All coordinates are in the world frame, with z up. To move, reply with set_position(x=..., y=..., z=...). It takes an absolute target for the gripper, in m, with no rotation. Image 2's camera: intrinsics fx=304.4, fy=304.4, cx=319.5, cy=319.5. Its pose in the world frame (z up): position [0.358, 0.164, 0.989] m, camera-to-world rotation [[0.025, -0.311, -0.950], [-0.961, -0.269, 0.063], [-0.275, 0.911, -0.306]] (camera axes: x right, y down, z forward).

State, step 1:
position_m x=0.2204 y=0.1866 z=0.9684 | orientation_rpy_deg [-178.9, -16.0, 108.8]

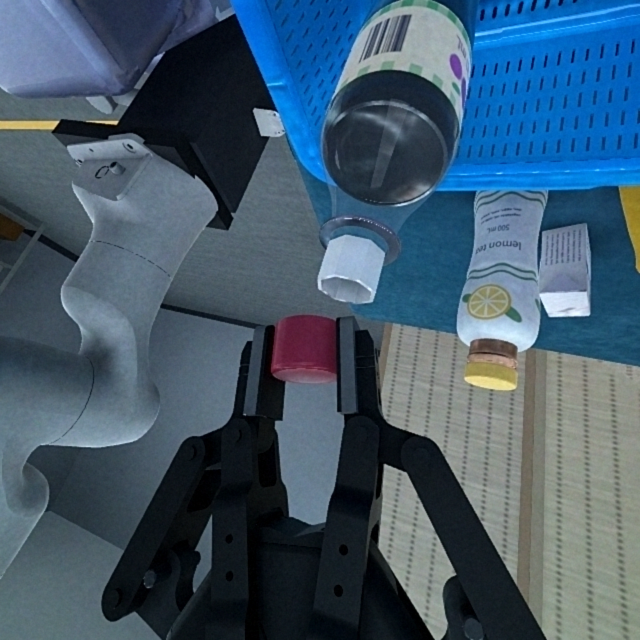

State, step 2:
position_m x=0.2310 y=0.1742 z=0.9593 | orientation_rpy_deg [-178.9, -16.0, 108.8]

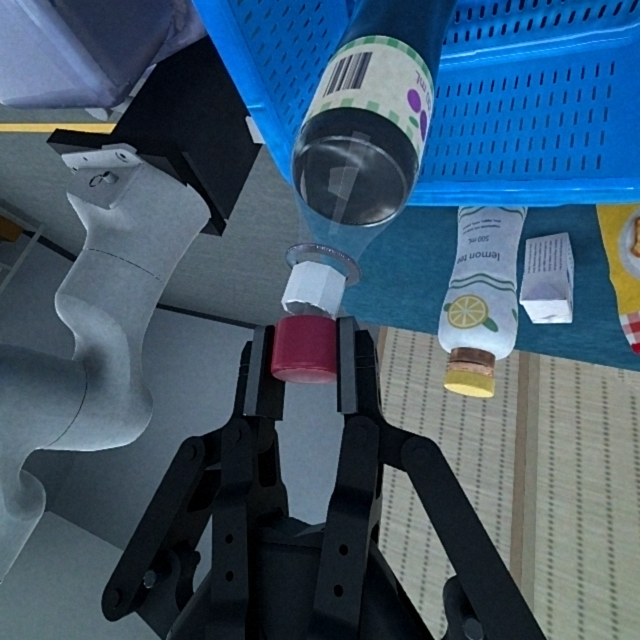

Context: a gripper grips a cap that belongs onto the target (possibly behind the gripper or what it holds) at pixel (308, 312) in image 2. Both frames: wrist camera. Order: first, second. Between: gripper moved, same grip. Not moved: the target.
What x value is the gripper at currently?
0.2310 m
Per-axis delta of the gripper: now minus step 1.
x=0.0106 y=-0.0124 z=-0.0091
